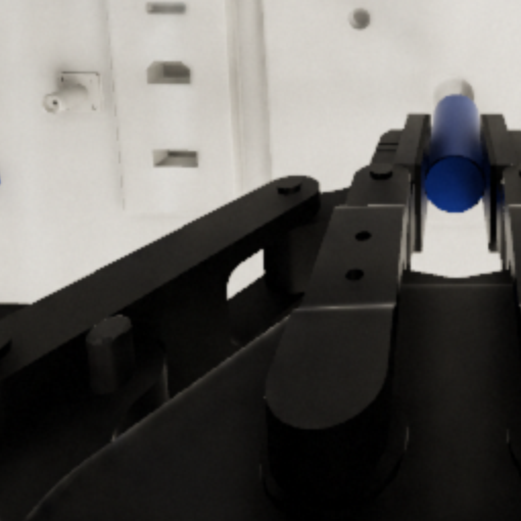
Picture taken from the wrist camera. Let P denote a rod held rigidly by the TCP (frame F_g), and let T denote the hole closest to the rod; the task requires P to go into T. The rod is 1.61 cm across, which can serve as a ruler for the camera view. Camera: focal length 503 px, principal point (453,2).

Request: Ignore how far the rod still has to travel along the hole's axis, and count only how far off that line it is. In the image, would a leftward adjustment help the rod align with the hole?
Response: Yes
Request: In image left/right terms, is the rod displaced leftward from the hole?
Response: No
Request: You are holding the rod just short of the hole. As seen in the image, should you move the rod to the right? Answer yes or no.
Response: No
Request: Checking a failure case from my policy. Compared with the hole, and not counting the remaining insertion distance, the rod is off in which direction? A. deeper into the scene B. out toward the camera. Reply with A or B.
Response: B
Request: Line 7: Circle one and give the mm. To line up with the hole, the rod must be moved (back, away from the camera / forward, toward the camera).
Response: Back, away from the camera, 1.9 mm
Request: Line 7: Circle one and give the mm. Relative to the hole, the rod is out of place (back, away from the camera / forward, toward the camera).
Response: Forward, toward the camera, 1.9 mm
